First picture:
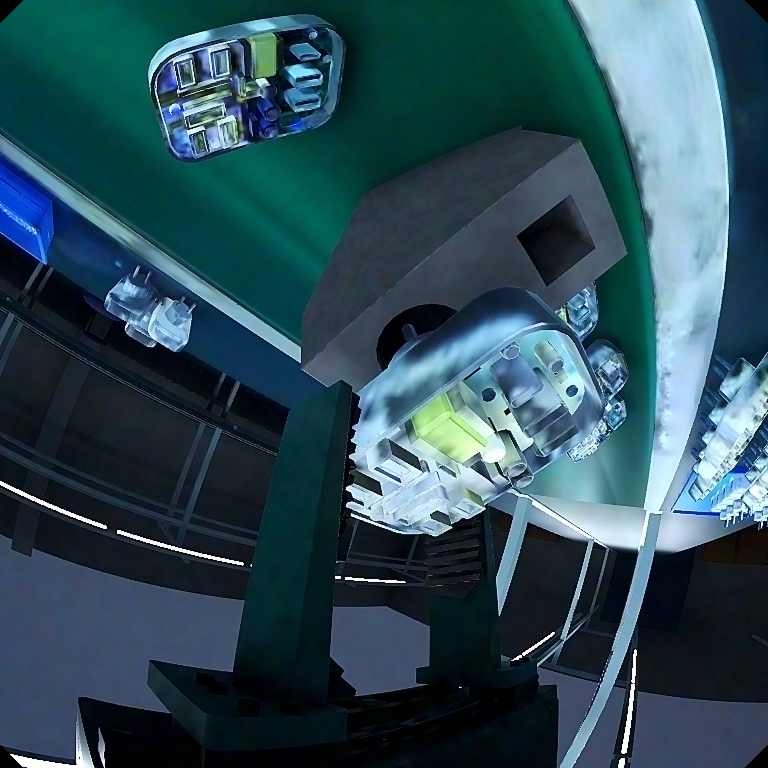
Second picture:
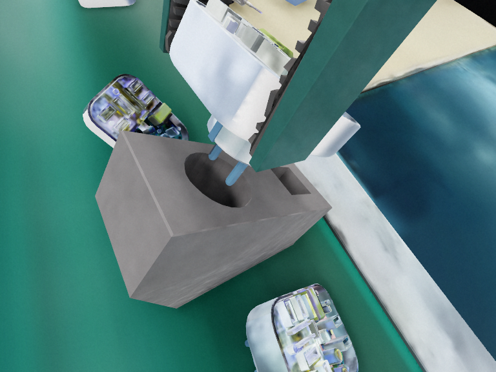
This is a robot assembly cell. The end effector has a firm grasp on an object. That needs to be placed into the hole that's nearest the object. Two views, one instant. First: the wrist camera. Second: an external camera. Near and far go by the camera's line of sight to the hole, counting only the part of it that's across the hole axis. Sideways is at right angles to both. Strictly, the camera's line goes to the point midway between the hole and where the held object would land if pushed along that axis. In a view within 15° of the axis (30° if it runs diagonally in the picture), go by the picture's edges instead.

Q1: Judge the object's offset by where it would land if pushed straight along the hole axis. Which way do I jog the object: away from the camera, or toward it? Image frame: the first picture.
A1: away
